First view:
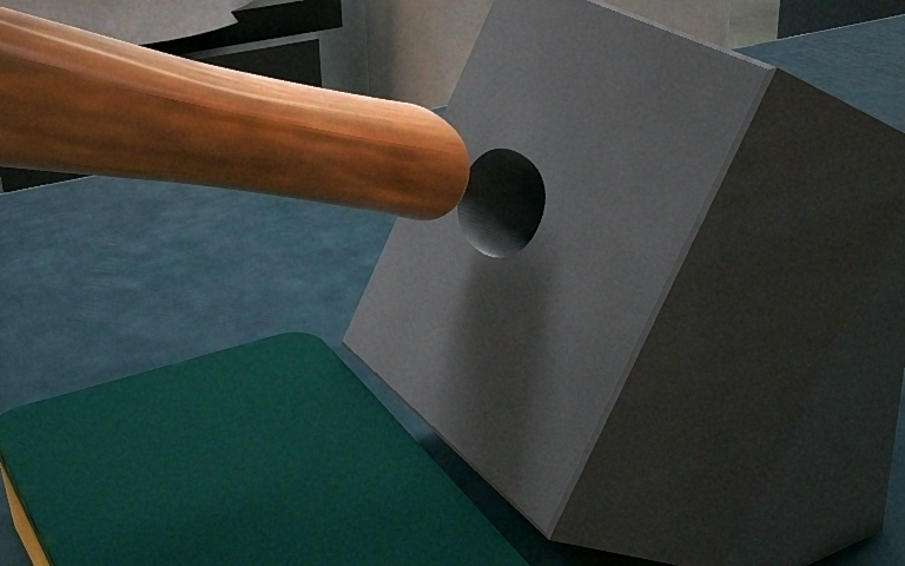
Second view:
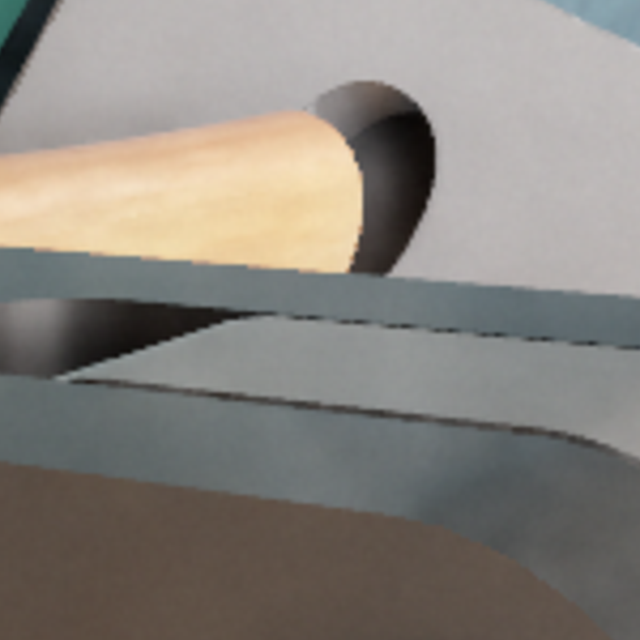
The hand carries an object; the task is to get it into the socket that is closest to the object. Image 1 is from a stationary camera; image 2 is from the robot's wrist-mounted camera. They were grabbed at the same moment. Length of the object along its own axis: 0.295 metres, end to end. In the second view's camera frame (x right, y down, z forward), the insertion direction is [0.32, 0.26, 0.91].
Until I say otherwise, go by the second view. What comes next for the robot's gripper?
Swing the object's rear end 13 degrees right and 11 degrees up in the image, pivoting on its leading end. Move the object 1 mm right and 7 mm up in the image. Then guide it straight in.
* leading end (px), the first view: (418, 162)
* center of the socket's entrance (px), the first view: (499, 202)
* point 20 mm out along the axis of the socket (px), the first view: (420, 173)
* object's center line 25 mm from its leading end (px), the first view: (322, 146)
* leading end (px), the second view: (279, 229)
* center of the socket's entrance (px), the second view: (340, 193)
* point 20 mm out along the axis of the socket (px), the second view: (299, 174)
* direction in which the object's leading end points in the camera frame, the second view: [0.51, 0.04, 0.86]
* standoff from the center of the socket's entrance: 26 mm
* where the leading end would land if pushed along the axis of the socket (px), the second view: (334, 250)
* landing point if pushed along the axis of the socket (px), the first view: (521, 201)
